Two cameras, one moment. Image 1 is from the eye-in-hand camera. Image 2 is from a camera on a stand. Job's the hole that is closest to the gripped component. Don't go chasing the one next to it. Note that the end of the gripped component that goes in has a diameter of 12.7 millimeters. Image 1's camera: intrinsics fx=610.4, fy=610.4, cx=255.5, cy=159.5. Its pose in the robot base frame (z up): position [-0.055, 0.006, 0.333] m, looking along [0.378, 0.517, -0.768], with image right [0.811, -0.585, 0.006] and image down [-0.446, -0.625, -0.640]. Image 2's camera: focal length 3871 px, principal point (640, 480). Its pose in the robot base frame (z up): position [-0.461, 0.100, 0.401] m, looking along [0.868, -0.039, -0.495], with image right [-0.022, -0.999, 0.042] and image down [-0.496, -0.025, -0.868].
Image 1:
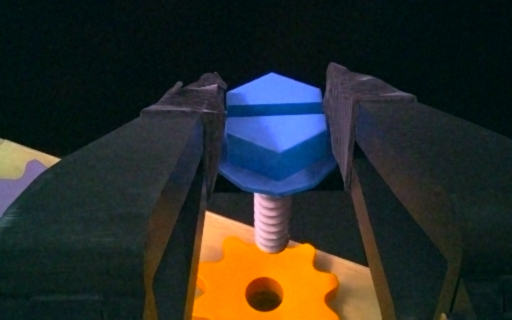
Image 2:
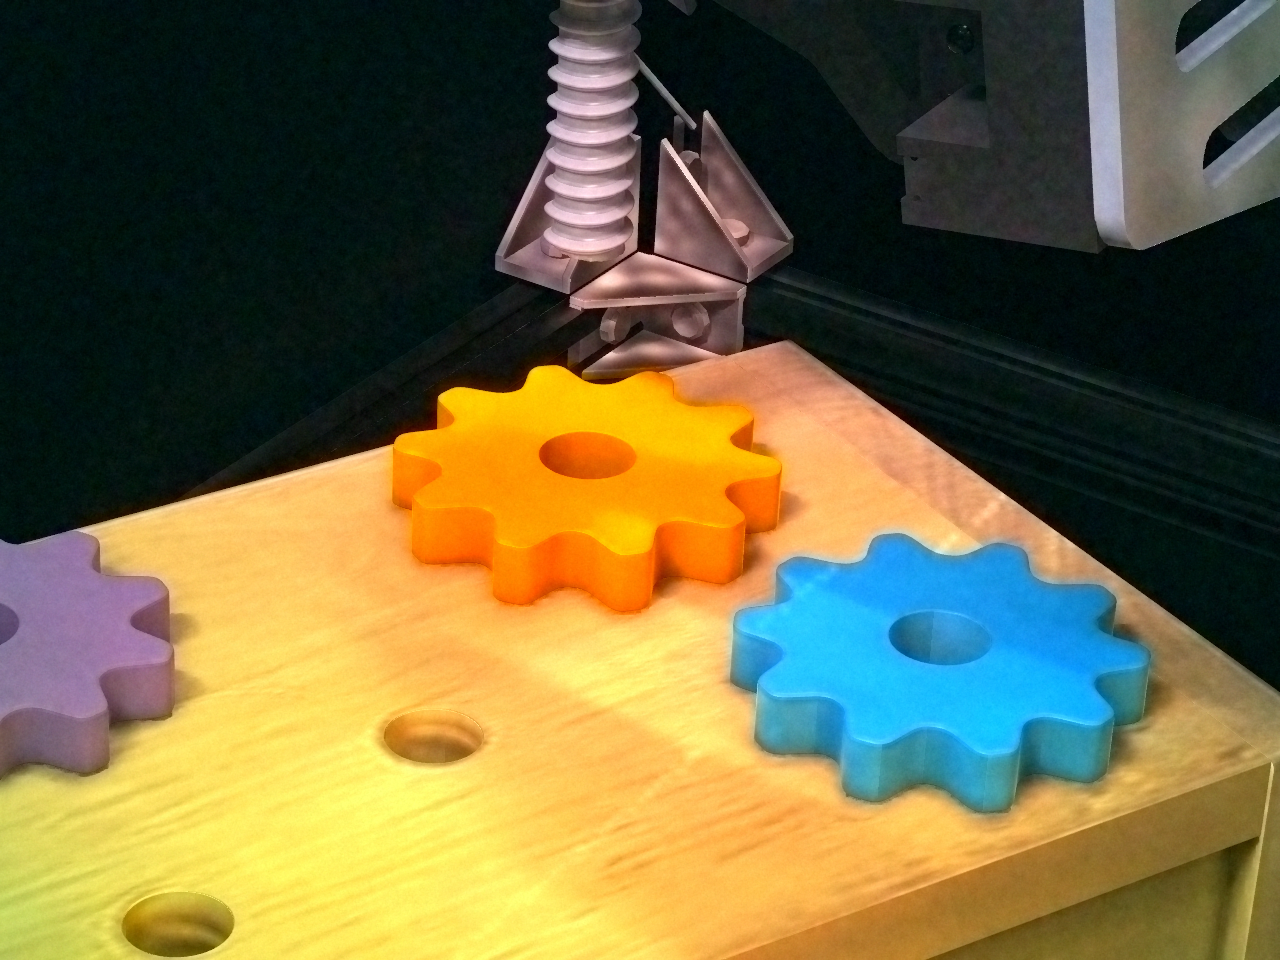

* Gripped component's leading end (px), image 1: (272, 239)
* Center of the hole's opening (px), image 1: (264, 293)
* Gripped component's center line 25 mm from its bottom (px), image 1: (273, 192)
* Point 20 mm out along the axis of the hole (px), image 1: (265, 265)
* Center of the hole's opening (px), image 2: (587, 454)
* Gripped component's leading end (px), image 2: (584, 246)
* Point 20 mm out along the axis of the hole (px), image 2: (592, 327)
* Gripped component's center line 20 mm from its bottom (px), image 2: (588, 112)
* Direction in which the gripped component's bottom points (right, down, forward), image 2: [-0.04, 0.86, 0.51]
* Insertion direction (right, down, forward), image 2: [-0.04, 0.87, 0.50]
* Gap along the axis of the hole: 0.031 m
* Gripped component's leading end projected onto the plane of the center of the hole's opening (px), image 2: (576, 442)
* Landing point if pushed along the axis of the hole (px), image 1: (270, 285)
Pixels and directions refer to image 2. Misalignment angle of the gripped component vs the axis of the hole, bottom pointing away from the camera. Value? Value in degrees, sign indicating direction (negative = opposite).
0.7
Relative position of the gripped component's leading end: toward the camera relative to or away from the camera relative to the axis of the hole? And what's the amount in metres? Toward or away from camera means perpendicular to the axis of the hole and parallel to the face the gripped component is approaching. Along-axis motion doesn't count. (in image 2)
Away, 0.003 m
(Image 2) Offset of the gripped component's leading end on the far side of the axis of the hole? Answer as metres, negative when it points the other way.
0.003
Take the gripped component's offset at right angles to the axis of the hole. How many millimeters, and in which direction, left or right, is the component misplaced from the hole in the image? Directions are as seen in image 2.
2 mm, left
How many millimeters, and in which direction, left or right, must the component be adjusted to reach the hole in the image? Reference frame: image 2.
2 mm, right
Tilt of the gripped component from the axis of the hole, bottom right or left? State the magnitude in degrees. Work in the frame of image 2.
Right, 0.3 deg
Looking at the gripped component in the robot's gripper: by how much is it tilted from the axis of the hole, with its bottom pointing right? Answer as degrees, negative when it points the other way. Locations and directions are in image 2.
0.3
